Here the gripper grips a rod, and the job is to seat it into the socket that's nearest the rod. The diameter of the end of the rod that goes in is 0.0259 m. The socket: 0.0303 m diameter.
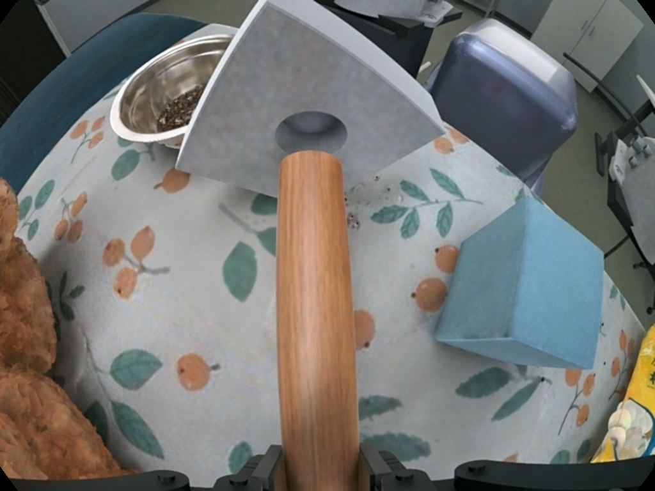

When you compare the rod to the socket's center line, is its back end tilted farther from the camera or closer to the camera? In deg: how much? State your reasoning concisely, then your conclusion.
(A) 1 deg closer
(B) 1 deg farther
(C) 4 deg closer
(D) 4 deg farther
If it were straight, the rod would be seen about 54° from end-on
It's seen about 58° from end-on
Its back end leans 58 - 54 = 4° farther from the camera, so its leading end points closer to the camera
Answer: D

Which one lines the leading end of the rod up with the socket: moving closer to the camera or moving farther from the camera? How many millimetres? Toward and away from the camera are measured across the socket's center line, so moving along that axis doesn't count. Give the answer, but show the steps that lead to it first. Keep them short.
Leading end at (310, 167), socket at (311, 136)
Gap along the axis ≈ 13.1 mm
Pushed straight in, it lands at (310, 143)
Its miss has a component of 6.8 px farther from the camera
Scale that way ≈ 1.52 px/mm
Offset = 6.8 / 1.52 = 4.5 mm
Answer: 4.5 mm closer

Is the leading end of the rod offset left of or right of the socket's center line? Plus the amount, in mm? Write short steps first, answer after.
Leading end at (310, 167), socket at (311, 136)
Gap along the axis ≈ 13.1 mm
Pushed straight in, it lands at (310, 143)
Its miss has a component of 1.4 px left
Scale that way ≈ 2.35 px/mm
Offset = 1.4 / 2.35 = 0.6 mm
Answer: 0.6 mm left

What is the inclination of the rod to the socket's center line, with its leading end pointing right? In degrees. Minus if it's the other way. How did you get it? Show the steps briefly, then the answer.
Leading end at (310, 167)
50 mm back along its center line: (313, 292)
If it were straight, that would be at (314, 291)
The difference has a component of 1.6 px left
At about 2.9 px/mm, that's 1.6 / 2.9 = 0.6 mm
Its back end leans asin(0.6 / 50) = 1° that way, so its leading end points right
Answer: 1

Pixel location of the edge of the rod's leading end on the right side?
(342, 167)

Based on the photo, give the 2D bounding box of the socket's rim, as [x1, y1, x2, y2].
[275, 111, 347, 158]

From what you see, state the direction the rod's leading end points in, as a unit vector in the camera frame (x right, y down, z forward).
[-0.04, -0.97, 0.26]

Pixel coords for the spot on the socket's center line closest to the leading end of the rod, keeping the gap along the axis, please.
(311, 160)
